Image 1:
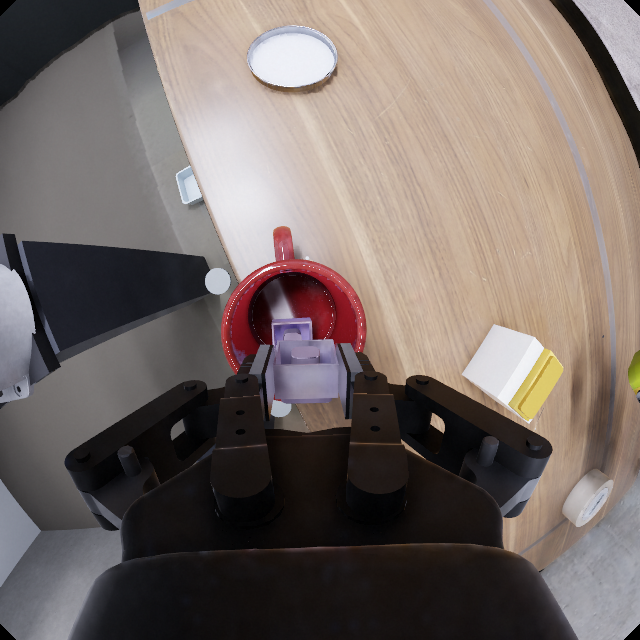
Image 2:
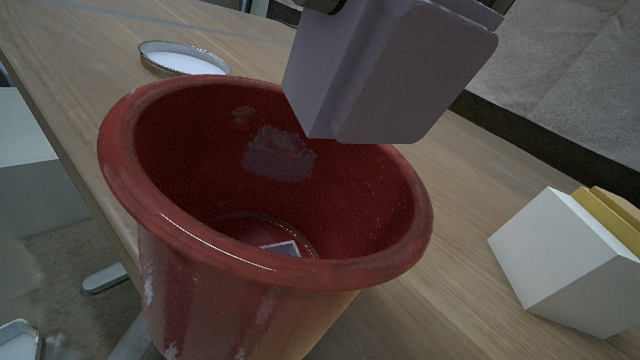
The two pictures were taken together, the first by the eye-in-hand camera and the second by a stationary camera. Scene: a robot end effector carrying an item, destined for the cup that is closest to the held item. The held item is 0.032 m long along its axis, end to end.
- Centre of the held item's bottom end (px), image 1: (305, 355)
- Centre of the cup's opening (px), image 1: (294, 334)
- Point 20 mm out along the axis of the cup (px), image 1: (295, 342)
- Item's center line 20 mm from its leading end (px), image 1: (305, 371)
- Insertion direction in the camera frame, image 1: [-0.11, -0.17, 0.98]
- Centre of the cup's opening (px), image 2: (297, 140)
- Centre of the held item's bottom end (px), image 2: (347, 114)
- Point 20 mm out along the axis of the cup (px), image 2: (320, 76)
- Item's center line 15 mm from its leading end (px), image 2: (376, 60)
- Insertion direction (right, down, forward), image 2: [-0.35, 0.75, 0.56]
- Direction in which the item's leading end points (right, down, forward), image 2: [-0.36, 0.64, 0.67]
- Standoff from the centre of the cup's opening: 15 mm
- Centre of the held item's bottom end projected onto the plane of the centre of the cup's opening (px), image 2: (326, 159)
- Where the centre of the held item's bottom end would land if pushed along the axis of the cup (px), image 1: (304, 348)

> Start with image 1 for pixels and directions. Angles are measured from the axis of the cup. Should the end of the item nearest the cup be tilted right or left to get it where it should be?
left

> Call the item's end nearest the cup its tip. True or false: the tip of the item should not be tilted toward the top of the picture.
True

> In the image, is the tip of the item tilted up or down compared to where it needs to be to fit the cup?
up

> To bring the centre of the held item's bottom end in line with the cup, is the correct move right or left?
Left

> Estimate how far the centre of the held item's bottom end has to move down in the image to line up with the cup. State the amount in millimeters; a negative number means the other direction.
-9

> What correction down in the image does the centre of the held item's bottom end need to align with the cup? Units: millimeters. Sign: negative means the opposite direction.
-9

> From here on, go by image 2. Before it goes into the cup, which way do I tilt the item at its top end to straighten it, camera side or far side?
Far side

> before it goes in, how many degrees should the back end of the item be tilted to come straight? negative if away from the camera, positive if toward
-9°

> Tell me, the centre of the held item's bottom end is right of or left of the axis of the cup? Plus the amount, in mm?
Right, 10 mm

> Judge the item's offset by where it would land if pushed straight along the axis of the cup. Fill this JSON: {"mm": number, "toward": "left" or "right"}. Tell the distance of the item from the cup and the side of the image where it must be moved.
{"mm": 10, "toward": "left"}
